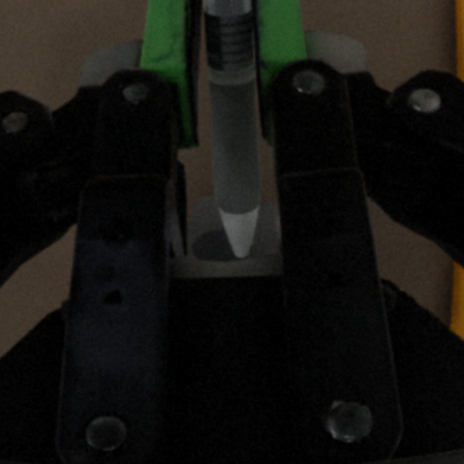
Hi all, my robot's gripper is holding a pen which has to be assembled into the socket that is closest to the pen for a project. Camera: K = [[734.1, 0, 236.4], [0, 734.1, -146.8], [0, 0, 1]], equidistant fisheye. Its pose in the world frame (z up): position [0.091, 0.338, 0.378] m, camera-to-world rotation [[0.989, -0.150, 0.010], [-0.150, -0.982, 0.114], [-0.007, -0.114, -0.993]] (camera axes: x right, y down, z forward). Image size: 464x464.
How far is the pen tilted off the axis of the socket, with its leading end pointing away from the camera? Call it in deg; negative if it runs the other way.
1

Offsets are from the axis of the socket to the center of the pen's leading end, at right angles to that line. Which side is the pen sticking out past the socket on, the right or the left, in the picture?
right

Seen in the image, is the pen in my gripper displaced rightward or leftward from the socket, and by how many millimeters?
Rightward, 5 mm

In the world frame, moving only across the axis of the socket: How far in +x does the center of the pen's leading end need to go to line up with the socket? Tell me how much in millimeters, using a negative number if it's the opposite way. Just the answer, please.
-5

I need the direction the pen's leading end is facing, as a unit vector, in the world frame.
[-0.10, -0.97, -0.24]

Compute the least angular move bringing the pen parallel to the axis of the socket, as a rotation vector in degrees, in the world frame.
[-1, 0, 0]

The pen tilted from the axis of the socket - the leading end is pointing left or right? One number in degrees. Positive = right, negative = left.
0

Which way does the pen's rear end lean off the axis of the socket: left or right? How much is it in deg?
0 degrees

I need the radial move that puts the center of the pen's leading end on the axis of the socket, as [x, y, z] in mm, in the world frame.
[-4.6, 1.3, -4.1]

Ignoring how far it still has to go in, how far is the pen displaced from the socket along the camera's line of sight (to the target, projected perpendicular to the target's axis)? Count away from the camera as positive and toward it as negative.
-4 mm

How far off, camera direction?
4 mm too close to the camera.
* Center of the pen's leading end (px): x=241, y=254
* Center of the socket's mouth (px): x=222, y=246
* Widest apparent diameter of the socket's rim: 63 px
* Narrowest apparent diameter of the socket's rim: 36 px
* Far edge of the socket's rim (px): x=221, y=229
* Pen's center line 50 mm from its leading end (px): x=231, y=76
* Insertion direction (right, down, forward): [0.05, 0.99, 0.10]

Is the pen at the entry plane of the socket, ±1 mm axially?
Yes
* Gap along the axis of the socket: 0 mm
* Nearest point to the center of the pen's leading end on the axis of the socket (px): x=222, y=245
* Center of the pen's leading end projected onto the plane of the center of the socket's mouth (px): x=241, y=255
